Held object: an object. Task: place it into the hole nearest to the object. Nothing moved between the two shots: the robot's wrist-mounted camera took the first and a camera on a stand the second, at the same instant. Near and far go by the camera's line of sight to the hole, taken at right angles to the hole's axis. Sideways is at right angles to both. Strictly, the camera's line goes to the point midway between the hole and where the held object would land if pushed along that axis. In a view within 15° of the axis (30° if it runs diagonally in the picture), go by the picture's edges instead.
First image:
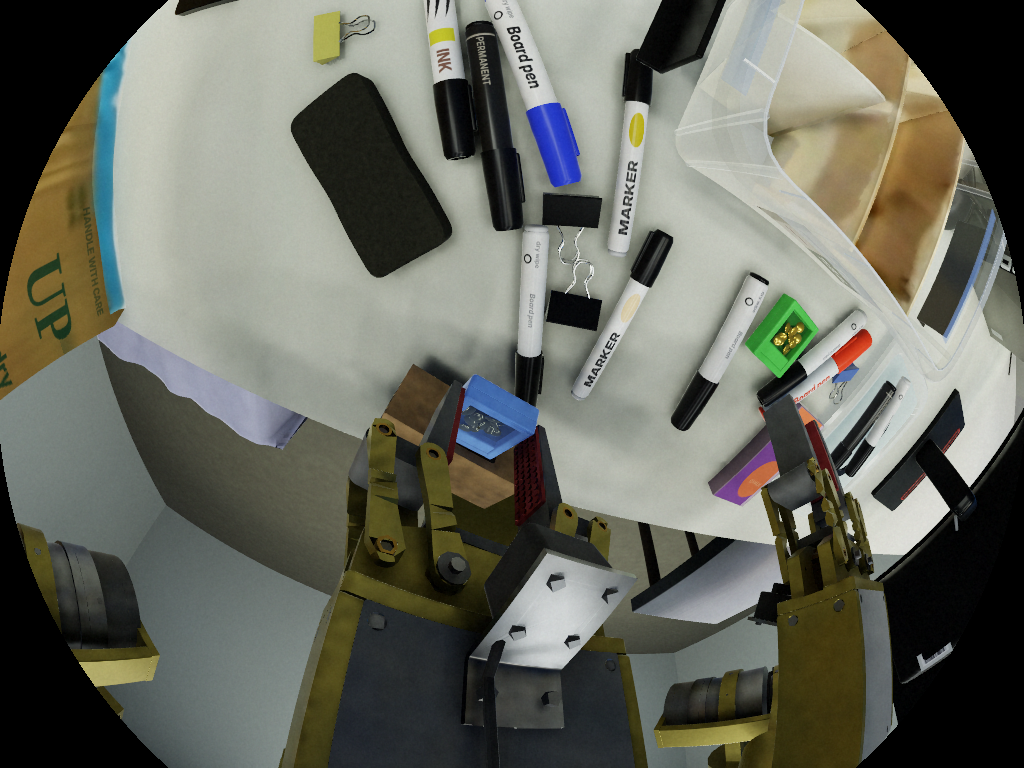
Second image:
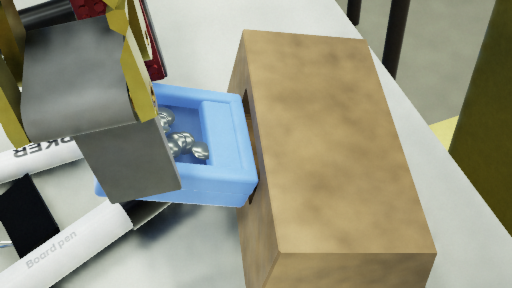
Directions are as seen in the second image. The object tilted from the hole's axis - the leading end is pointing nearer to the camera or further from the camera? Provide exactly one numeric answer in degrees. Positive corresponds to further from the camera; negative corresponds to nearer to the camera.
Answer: 7
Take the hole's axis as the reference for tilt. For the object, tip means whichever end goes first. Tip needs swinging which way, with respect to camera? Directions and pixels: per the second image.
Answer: Toward the camera.
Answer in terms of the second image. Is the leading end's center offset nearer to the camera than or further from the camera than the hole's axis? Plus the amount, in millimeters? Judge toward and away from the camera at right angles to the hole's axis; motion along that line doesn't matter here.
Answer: 3.7 mm nearer
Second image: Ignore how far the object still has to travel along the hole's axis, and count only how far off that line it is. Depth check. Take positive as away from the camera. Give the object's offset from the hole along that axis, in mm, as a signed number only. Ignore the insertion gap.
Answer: -3.7
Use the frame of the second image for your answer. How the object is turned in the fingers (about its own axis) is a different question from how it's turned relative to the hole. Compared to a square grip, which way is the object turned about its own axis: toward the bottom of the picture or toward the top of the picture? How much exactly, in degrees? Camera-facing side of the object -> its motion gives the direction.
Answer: 1° down
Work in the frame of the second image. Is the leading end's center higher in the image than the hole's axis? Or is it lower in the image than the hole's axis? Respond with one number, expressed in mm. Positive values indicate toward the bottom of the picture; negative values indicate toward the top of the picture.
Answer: 1.8
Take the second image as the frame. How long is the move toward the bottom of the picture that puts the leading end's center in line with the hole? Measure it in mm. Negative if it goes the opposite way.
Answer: -1.8
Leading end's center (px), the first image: x=465, y=435
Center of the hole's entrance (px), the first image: x=469, y=437
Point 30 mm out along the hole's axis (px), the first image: x=492, y=417
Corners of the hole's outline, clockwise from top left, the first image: x=445, y=410, x=500, y=442, x=494, y=464, x=435, y=432
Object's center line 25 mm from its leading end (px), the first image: x=482, y=422
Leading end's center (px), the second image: x=243, y=149
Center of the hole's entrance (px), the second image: x=247, y=145
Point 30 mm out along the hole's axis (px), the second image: x=168, y=141
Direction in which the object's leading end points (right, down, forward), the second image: [0.93, 0.10, 0.36]
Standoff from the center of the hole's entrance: 2.7 mm
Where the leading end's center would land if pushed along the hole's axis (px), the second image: x=250, y=150
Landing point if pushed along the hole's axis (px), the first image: x=464, y=436
